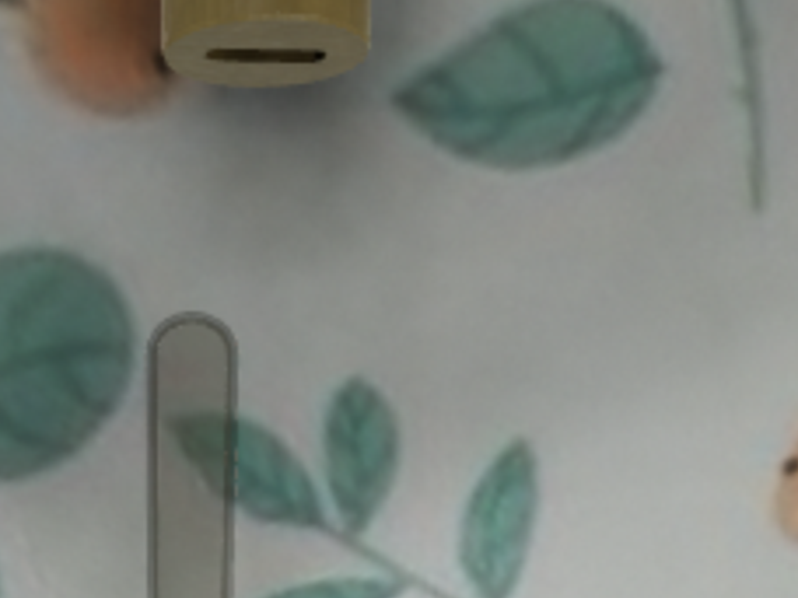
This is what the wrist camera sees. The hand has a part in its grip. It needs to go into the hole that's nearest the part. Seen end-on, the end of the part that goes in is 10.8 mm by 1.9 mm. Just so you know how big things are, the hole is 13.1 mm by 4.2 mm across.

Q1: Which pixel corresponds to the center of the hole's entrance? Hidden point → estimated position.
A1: (265, 56)

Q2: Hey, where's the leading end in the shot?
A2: (192, 311)

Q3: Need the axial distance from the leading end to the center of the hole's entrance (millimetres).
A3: 26.5

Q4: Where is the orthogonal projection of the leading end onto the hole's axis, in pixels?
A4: (264, 308)

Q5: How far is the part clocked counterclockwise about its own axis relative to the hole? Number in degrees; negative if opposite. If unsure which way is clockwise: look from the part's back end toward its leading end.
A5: 12

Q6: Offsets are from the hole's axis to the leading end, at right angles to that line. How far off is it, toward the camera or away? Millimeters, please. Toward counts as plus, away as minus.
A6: -2.0 mm

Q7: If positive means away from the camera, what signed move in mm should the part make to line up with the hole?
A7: -2.0 mm

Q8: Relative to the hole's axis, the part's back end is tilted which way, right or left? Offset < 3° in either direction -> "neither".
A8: neither

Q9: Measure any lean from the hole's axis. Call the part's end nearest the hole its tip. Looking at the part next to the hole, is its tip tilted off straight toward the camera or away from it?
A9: Its tip is tilted off toward the camera.
